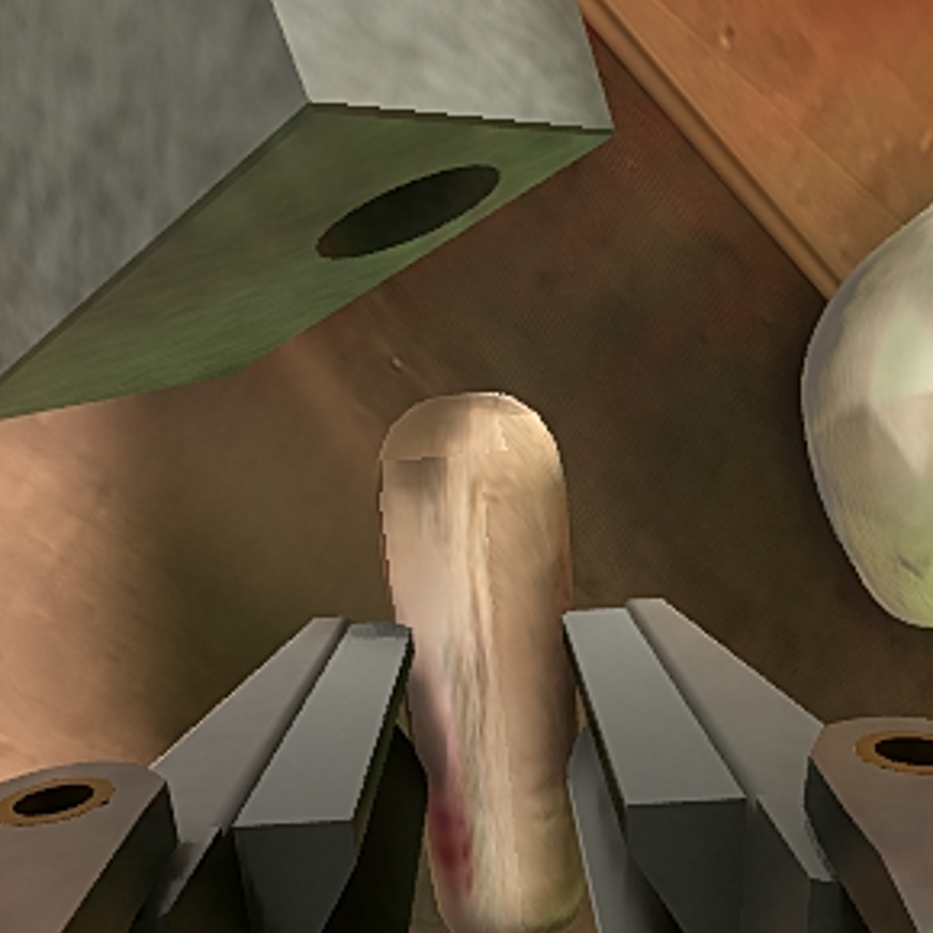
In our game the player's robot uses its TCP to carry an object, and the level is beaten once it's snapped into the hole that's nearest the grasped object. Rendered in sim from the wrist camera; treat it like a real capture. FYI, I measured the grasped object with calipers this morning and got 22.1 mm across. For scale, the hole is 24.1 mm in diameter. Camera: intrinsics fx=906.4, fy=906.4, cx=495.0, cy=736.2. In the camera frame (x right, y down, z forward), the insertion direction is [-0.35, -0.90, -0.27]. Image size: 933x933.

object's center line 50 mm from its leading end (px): [500, 801]
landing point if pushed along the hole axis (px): [384, 182]
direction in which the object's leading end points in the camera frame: [-0.09, -0.94, -0.33]
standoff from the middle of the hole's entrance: 0.0226 m
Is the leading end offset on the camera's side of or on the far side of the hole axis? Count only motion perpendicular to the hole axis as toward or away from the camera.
camera's side
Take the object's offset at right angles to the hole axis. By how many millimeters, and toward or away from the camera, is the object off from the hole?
15.3 mm toward the camera.
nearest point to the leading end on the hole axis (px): [474, 400]
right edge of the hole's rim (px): [501, 175]
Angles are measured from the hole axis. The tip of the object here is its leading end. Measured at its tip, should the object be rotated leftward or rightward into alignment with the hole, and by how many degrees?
Leftward, 15.2°
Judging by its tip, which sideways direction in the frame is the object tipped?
Right
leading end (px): [461, 395]
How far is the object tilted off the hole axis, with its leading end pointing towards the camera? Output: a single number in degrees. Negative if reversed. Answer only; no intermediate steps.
2.5
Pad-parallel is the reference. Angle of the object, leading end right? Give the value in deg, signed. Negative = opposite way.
-1.9
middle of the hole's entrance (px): [408, 215]
